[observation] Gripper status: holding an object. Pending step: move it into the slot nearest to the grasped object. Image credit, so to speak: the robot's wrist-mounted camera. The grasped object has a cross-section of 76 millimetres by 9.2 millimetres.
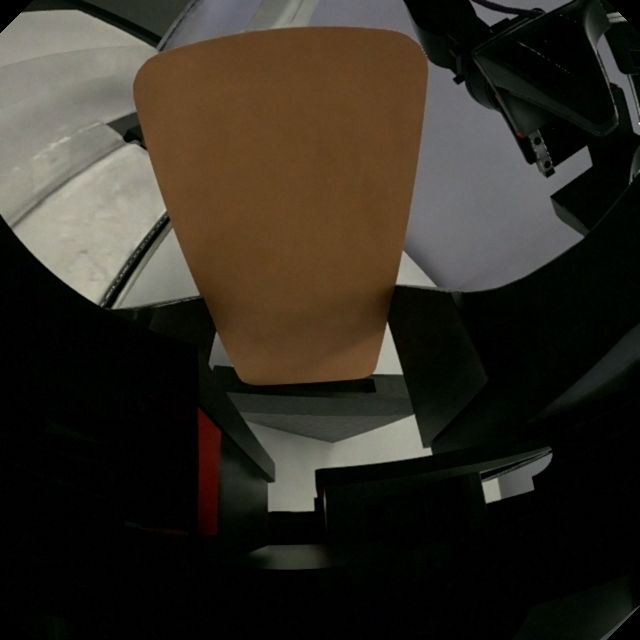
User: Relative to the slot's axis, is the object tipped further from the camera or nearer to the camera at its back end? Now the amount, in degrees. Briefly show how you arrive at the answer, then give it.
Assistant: If it were straight, the object would be seen about 38° from end-on
It's seen about 29° from end-on
Its back end leans 38 - 29 = 9° nearer to the camera, so its leading end points further from the camera
Answer: Nearer, 9°

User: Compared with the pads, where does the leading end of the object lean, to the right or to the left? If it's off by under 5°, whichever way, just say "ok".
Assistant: ok

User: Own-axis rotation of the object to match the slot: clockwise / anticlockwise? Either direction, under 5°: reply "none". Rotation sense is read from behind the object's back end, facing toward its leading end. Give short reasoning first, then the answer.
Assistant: Across its leading end, its midline runs from (252, 379) to (364, 371)
Matched to the slot, that would run from (252, 378) to (364, 372)
So it's rolled about 1° anticlockwise
Answer: none

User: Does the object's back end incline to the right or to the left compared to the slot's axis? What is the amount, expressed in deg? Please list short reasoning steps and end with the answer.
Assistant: Leading end at (307, 376)
50 mm back along its center line: (301, 321)
If it were straight, that would be at (320, 310)
The difference has a component of 15.9 px to the left
At about 2.21 px/mm, that's 15.9 / 2.21 = 7.2 mm
Its back end leans asin(7.2 / 50) = 8° that way, so its leading end points to the right
Answer: Left, 8°

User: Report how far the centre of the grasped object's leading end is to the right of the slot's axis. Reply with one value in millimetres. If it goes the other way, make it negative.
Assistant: -4.4

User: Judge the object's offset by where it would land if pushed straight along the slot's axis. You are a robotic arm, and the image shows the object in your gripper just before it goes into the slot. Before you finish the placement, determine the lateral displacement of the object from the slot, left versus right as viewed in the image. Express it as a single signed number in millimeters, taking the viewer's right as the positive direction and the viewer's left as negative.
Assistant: -4.4 mm

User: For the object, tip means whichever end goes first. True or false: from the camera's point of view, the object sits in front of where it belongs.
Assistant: True

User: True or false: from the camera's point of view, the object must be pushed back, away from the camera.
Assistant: True
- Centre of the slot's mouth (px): (313, 383)
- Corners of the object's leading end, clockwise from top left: (252, 372), (362, 365), (365, 378), (251, 385)
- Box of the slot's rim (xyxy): [248, 373, 376, 392]
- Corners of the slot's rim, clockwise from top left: (250, 373), (373, 378), (376, 392), (248, 387)
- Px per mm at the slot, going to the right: 1.7
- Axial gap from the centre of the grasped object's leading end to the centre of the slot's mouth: 8.3 mm
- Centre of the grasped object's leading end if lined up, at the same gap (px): (315, 375)
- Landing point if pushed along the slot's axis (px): (306, 384)
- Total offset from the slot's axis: 4.7 mm
